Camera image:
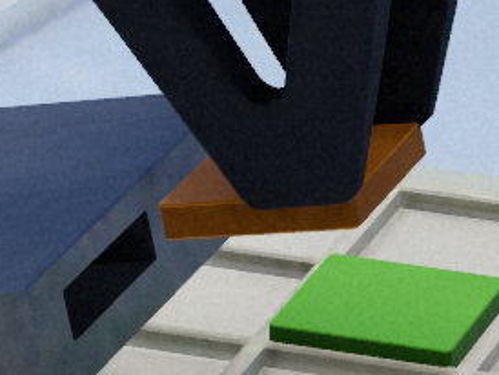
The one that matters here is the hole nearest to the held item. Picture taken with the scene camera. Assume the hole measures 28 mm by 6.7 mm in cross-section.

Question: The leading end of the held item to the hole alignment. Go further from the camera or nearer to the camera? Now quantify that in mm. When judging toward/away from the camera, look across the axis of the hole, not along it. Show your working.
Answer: Leading end at (197, 185), hole at (110, 274)
Gap along the axis ≈ 8.2 mm
Pushed straight in, it lands at (137, 189)
Its miss has a component of 33.4 px further from the camera
Scale that way ≈ 3.34 px/mm
Offset = 33.4 / 3.34 = 10.0 mm
Answer: 10.0 mm nearer
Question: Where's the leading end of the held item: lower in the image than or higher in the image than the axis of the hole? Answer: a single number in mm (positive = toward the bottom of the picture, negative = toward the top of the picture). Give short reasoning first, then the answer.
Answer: Leading end at (197, 185), hole at (110, 274)
Gap along the axis ≈ 8.2 mm
Pushed straight in, it lands at (137, 189)
Its miss has a component of 82.4 px toward the top of the picture
Scale that way ≈ 8.05 px/mm
Offset = 82.4 / 8.05 = 10.2 mm
Answer: -10.2
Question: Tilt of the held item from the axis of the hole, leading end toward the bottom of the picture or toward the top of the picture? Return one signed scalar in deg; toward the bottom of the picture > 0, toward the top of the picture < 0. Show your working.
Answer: Leading end at (197, 185)
20 mm back along its center line: (346, 175)
If it were straight, that would be at (346, 173)
The difference has a component of 2.2 px toward the bottom of the picture
At about 8.13 px/mm, that's 2.2 / 8.13 = 0.3 mm
Its tail end leans asin(0.3 / 20) = 1° that way, so its leading end points toward the top of the picture
Answer: -1
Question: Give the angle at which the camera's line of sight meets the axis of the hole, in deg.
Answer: 65
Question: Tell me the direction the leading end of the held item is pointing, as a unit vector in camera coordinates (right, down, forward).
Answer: [-0.91, 0.05, 0.41]
